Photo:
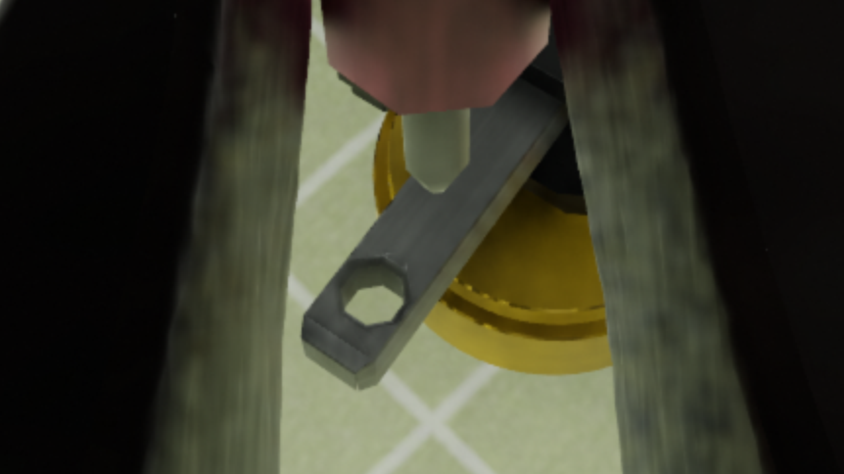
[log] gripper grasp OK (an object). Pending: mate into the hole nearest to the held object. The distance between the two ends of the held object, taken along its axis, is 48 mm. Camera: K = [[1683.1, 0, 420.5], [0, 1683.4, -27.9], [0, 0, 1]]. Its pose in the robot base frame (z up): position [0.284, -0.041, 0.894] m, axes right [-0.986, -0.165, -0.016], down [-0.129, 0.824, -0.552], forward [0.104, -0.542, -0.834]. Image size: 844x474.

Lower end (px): (436, 182)
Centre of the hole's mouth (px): (372, 291)
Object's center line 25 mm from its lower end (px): (433, 24)
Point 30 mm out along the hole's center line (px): (359, 157)
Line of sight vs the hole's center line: 23°
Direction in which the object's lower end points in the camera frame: [0.02, 0.54, 0.84]
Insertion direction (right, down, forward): [0.02, 0.55, 0.83]
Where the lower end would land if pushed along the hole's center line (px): (439, 349)
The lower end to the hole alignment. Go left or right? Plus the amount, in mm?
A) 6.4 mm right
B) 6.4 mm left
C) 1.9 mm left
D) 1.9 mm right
B
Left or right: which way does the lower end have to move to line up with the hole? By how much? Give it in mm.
Left, 6.4 mm
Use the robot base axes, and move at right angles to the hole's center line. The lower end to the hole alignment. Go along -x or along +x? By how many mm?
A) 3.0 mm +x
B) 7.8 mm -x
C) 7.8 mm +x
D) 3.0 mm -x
C
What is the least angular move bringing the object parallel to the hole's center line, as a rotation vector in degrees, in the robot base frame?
[1, 0, 0]
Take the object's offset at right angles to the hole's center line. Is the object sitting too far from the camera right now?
No
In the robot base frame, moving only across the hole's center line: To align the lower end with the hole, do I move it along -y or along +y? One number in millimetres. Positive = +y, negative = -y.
-5.0
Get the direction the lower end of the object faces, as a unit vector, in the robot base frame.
[0.00, -0.01, -1.00]
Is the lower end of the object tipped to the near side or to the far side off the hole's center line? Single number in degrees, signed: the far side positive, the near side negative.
1
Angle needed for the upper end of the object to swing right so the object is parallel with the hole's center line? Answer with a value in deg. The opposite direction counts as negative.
0
